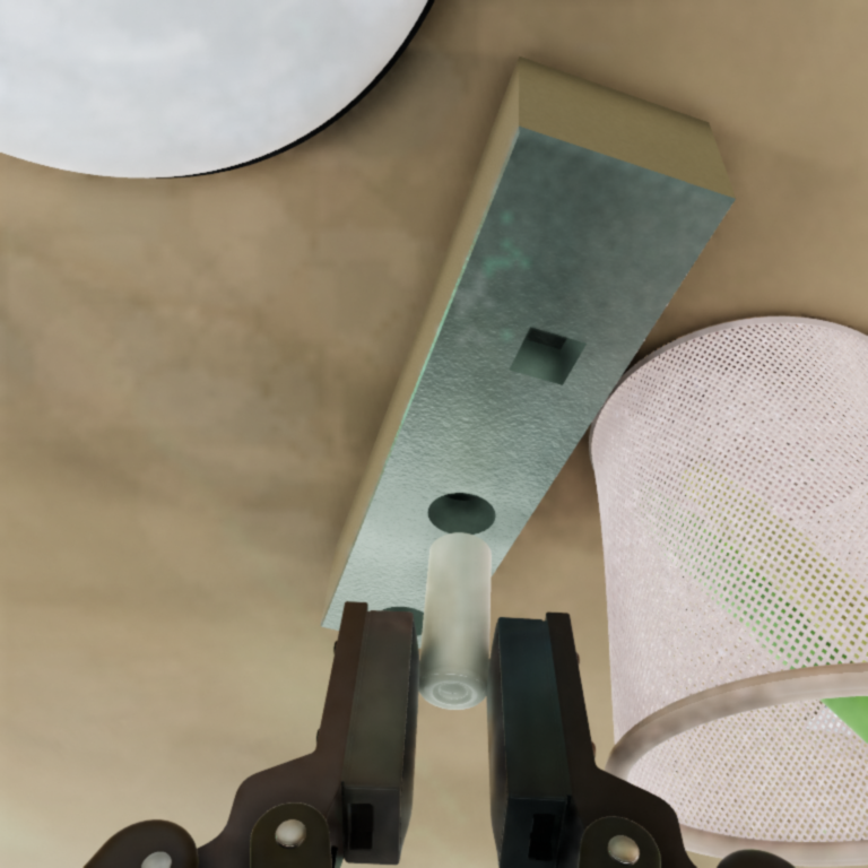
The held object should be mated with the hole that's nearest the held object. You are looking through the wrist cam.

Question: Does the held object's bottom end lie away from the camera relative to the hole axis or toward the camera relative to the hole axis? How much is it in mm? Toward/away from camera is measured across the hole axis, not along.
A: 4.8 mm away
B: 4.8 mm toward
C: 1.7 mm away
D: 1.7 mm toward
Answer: D
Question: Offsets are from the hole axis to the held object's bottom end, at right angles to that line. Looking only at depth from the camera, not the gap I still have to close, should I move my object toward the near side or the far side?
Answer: Toward the far side.
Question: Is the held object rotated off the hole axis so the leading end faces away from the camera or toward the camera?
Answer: away
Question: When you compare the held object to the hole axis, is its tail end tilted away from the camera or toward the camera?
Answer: toward
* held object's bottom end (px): [460, 552]
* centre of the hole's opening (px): [461, 514]
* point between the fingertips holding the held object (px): [454, 647]
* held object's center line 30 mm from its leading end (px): [454, 657]
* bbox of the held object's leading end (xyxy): [430, 531, 491, 572]
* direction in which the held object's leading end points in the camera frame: [0.07, -0.65, 0.75]
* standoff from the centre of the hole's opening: 13.3 mm
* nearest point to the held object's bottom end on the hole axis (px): [458, 556]
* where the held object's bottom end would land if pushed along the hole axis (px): [463, 510]
